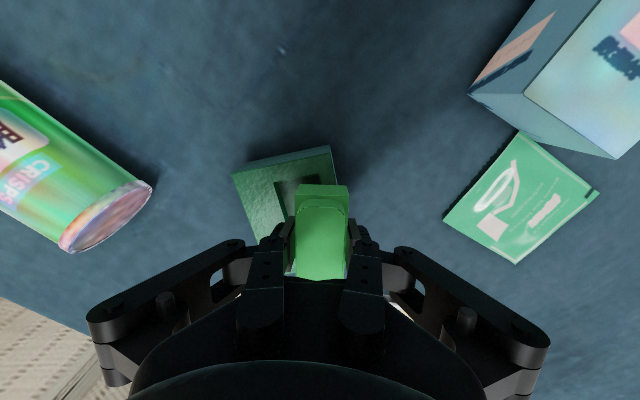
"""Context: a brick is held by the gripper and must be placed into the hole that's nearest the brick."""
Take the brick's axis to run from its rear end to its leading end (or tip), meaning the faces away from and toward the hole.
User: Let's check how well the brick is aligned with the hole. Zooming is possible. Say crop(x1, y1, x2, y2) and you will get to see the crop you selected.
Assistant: crop(240, 130, 420, 310)
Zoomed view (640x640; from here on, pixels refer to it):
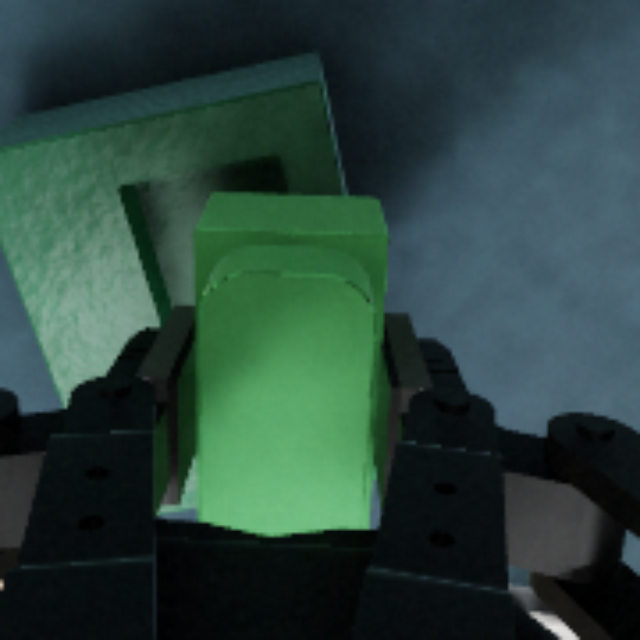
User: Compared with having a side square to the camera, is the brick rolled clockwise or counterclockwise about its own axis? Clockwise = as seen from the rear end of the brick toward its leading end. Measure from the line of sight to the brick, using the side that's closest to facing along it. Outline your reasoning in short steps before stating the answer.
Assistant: Across its leading end, its midline runs from (211, 344) to (370, 350)
Square to the camera, that would run from (211, 341) to (369, 353)
So it's rolled about 2° counterclockwise
Final answer: Counterclockwise
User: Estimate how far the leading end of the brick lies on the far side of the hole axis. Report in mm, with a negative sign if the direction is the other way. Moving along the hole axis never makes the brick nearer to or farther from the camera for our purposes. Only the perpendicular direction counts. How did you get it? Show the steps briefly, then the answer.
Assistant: Leading end at (290, 347), hole at (235, 310)
Gap along the axis ≈ 18.9 mm
Pushed straight in, it lands at (291, 304)
Its miss has a component of 11.4 px to the near side
Scale that way ≈ 3.98 px/mm
Offset = 11.4 / 3.98 = 2.9 mm
Final answer: -2.9
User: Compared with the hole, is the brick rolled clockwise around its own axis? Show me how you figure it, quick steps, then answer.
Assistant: Across its leading end, its midline runs from (211, 344) to (370, 350)
Matched to the hole, that would run from (213, 361) to (368, 333)
So it's rolled about 14° clockwise
Final answer: Yes
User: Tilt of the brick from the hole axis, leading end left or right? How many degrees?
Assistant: Right, 1°
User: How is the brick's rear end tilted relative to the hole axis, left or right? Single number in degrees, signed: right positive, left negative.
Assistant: -1
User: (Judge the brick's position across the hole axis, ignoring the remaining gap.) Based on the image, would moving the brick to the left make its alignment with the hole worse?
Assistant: No
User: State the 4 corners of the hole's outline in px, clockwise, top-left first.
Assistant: (116, 186), (279, 153), (340, 419), (197, 443)
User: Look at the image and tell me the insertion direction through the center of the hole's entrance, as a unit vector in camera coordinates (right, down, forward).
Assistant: [0.02, -0.39, 0.92]
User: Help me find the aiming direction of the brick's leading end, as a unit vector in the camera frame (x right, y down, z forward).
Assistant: [0.04, -0.33, 0.94]
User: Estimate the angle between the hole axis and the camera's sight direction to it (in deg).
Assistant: 28°
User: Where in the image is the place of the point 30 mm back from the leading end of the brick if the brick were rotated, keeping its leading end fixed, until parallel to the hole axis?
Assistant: (287, 437)
